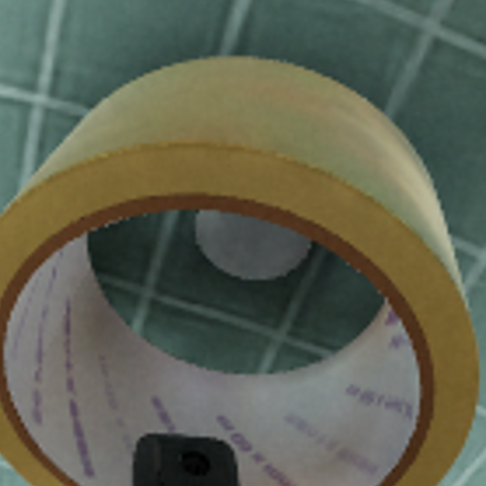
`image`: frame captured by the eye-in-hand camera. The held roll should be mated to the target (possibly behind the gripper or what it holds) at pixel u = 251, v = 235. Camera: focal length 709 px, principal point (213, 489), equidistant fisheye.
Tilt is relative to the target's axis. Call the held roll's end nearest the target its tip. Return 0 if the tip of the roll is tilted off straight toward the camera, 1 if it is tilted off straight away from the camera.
1
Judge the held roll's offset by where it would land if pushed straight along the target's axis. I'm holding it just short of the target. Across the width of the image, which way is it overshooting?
To the left.
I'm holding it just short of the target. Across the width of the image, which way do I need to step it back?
To the right.
